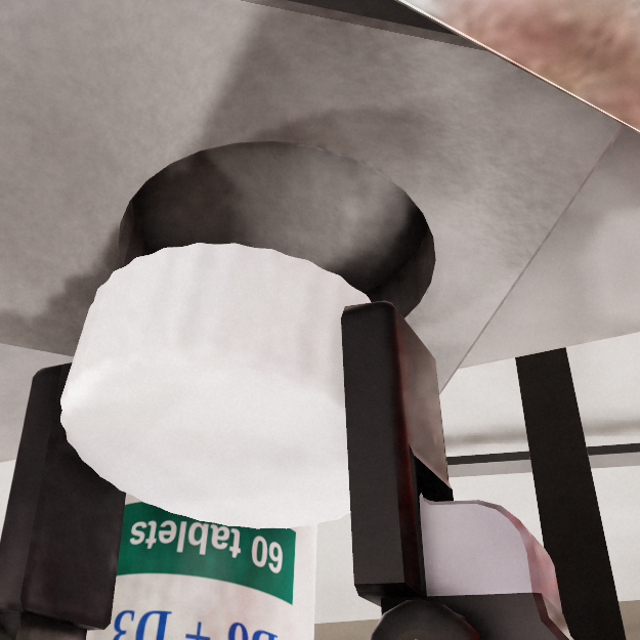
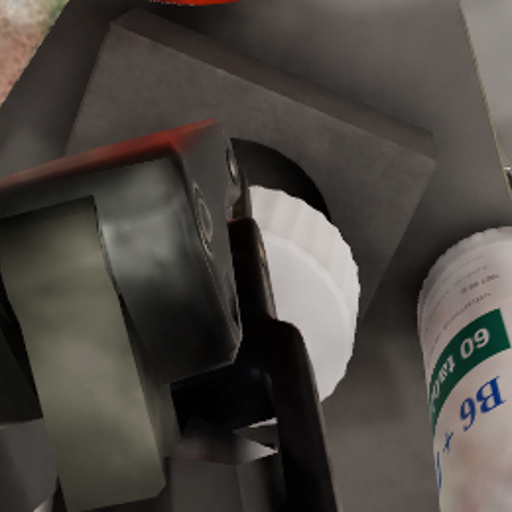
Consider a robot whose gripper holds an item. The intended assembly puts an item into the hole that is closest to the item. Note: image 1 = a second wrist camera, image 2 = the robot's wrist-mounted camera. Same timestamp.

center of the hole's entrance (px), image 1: (273, 263)
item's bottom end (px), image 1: (240, 350)
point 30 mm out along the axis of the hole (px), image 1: (259, 421)
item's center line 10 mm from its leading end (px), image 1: (231, 401)
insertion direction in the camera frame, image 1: [0.11, -0.73, 0.68]
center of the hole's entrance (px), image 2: (230, 235)
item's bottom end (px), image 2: (252, 282)
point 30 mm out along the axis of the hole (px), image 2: (204, 298)
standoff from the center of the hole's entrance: 1.20 cm
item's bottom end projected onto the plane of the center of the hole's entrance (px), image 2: (259, 258)
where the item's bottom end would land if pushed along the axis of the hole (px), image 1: (247, 294)
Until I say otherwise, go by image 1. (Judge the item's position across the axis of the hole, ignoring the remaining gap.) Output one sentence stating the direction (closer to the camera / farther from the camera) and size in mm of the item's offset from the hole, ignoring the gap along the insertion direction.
The item is 8.8 mm farther from the camera.
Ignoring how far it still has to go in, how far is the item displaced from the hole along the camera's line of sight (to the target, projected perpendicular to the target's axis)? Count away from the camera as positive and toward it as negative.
+8.8 mm
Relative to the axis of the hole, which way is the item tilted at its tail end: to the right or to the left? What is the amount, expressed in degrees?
3° left
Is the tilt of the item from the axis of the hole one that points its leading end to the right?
yes
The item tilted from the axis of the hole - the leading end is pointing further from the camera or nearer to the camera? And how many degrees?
0°
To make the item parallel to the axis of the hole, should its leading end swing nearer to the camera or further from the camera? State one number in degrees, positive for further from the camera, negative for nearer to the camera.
0
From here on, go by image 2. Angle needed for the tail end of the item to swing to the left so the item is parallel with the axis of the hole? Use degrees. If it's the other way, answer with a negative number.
0
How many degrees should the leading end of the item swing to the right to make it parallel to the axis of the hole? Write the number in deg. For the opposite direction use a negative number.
0
